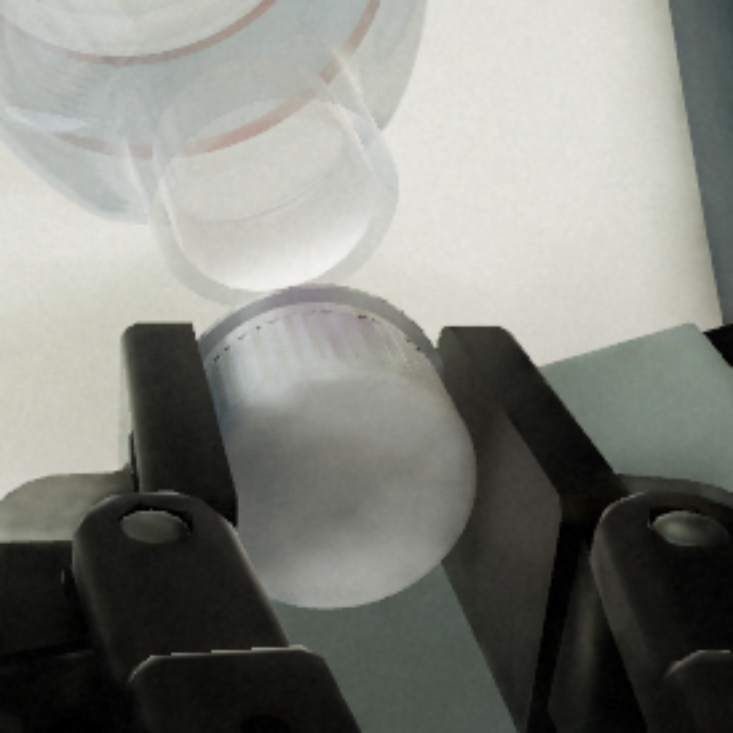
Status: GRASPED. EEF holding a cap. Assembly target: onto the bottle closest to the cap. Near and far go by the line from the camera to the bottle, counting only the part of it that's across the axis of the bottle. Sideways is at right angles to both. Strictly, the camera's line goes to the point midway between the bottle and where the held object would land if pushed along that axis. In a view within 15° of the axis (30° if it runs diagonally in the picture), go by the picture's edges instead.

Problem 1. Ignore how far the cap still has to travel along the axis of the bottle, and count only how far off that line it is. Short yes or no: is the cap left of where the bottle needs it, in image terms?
Yes

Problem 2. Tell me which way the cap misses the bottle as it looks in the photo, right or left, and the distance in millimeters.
Left, 5 millimeters

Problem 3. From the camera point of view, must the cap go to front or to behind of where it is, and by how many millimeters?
To front, 6 mm

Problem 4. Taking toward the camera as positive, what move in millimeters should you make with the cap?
6 mm

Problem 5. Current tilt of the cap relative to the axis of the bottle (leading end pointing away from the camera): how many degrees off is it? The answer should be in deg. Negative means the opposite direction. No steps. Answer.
14

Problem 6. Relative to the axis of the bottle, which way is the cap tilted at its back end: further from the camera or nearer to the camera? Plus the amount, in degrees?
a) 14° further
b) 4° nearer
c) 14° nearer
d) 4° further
c

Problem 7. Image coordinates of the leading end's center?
(307,410)

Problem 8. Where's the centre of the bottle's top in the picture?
(275,207)

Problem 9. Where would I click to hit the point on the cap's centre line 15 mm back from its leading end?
(334,485)

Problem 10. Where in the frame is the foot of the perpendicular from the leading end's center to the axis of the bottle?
(335,348)

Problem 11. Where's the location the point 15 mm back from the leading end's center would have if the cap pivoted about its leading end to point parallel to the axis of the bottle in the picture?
(347,515)

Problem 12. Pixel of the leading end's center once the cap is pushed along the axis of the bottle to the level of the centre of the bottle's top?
(251,265)
